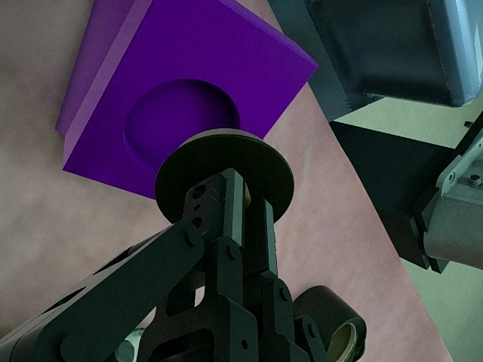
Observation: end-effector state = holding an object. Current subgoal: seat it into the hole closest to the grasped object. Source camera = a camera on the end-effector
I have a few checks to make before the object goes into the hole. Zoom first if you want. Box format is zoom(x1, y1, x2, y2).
zoom(20, 0, 320, 300)
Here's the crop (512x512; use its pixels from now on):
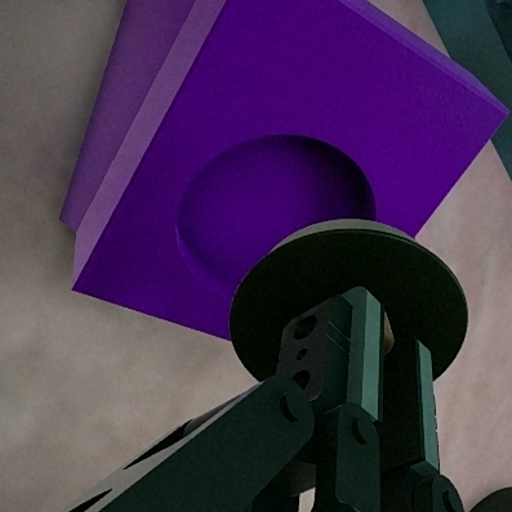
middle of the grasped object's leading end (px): [348, 296]
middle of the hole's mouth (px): [279, 228]
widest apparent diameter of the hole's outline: 201 px
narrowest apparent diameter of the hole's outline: 170 px
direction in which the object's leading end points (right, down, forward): [-0.07, -0.64, 0.77]
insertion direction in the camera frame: [-0.27, -0.61, 0.74]
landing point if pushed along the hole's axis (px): [318, 222]
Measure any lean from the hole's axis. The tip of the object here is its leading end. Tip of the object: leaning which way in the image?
Right
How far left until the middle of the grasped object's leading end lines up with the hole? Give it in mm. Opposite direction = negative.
12
